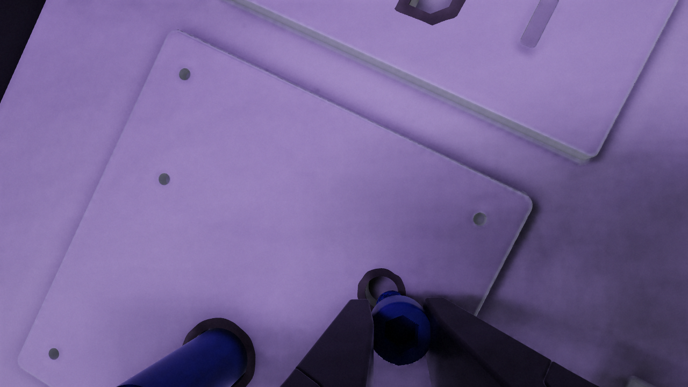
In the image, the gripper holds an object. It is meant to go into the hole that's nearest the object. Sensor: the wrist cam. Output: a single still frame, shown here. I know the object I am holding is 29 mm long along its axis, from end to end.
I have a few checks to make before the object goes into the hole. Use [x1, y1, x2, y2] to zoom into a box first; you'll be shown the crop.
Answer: [340, 260, 440, 360]
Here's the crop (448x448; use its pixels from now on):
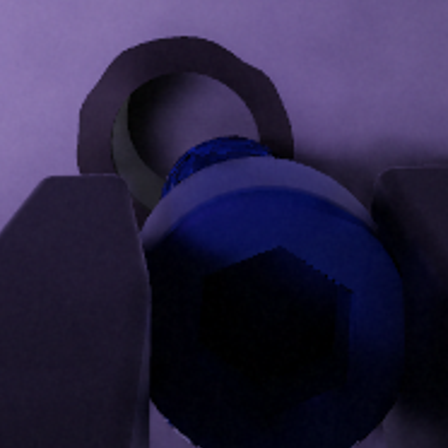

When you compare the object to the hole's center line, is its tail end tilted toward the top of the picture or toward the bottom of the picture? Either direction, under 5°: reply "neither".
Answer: neither

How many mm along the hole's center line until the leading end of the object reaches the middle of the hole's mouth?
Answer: Hard to tell from nearly end-on: about 0 to 10 mm. A side view would help.

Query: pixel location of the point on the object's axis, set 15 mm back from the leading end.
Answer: (246, 264)

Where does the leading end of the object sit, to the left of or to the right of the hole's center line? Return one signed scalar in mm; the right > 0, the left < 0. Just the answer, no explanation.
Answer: 2.7

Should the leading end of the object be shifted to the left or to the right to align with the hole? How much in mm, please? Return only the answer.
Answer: left, 2.7 mm

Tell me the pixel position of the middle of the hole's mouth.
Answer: (184, 147)

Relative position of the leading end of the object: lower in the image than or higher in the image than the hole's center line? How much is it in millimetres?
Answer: lower, 3.2 mm

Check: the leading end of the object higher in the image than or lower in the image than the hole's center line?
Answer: lower

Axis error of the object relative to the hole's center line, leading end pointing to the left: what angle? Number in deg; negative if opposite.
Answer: 6.3

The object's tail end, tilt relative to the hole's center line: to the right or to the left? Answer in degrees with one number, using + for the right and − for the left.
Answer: 6.3

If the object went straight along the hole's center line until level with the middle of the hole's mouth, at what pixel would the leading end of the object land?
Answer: (231, 202)

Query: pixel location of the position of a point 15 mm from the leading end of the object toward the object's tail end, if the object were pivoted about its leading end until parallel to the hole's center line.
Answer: (214, 268)

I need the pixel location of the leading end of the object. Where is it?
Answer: (230, 205)

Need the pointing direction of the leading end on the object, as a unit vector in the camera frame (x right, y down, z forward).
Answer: [0.05, 0.03, 1.00]
